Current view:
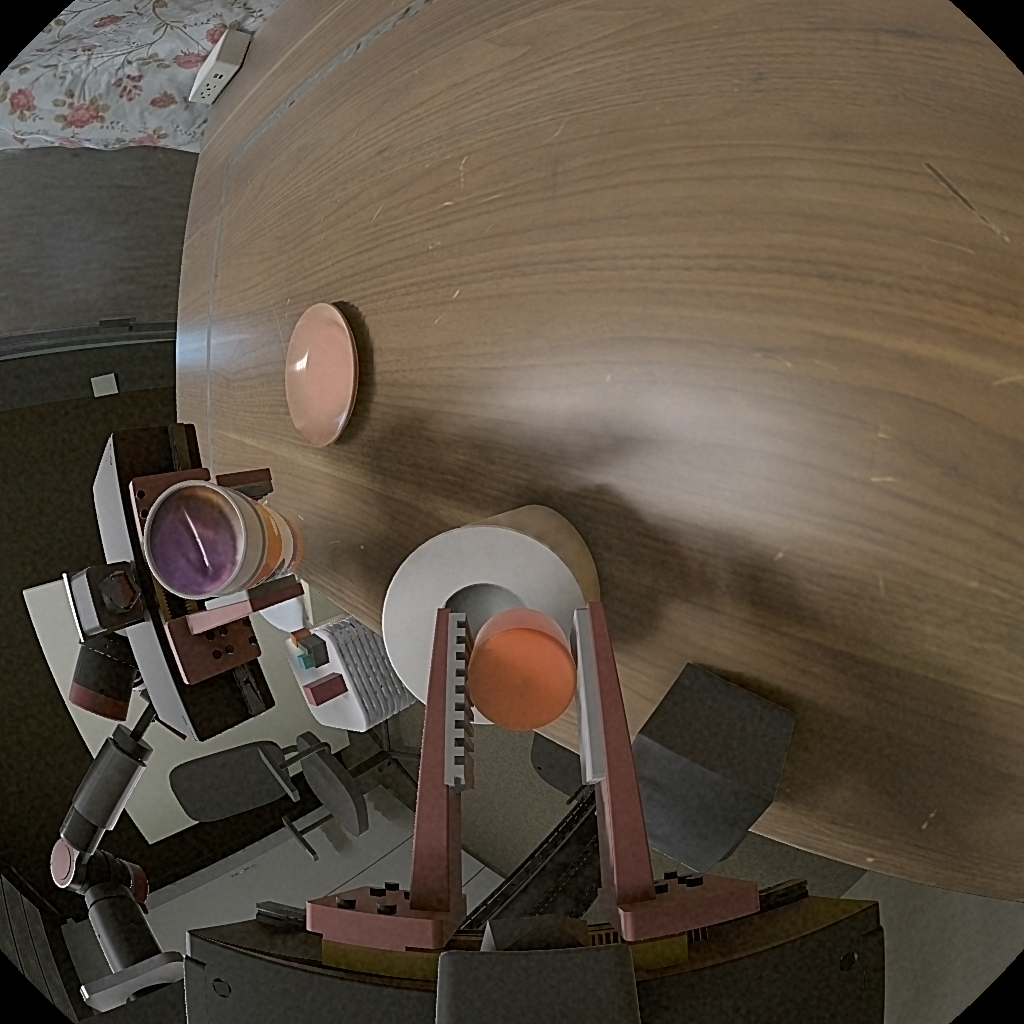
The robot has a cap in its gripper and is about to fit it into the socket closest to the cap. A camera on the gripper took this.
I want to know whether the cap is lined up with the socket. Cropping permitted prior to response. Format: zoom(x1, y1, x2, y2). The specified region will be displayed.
zoom(330, 490, 640, 800)
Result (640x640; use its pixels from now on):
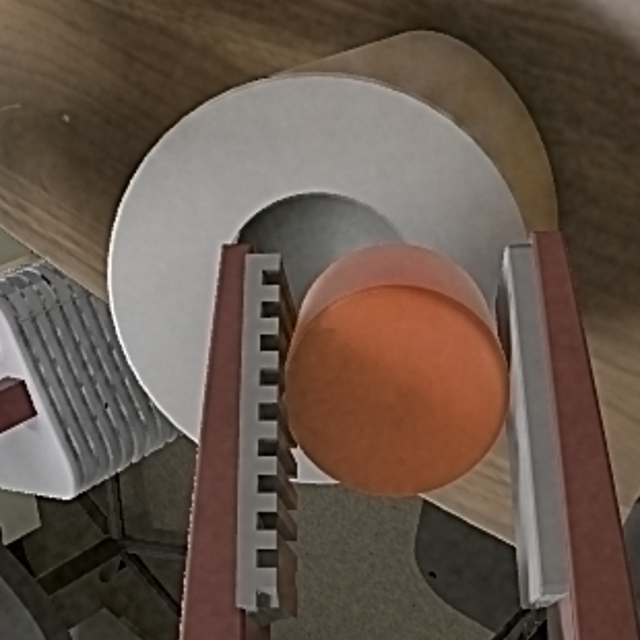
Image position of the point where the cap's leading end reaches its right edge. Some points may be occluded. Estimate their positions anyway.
(491, 343)
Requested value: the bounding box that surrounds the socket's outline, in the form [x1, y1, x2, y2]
[220, 192, 419, 383]
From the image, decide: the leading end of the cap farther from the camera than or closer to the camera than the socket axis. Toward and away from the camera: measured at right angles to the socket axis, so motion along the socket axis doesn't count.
Farther
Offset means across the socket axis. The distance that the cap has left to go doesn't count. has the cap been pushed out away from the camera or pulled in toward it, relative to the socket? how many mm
pushed out away from the camera, 1.2 mm
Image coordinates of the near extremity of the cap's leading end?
(401, 243)
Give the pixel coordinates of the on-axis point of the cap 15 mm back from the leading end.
(395, 371)
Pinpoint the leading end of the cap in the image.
(394, 337)
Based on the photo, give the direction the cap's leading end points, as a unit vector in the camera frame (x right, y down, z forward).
[0.01, 0.01, 1.00]
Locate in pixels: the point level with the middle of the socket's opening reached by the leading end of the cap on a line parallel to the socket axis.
(392, 302)
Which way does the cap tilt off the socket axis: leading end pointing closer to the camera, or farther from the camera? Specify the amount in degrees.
1.3 degrees farther
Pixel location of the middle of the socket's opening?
(319, 290)
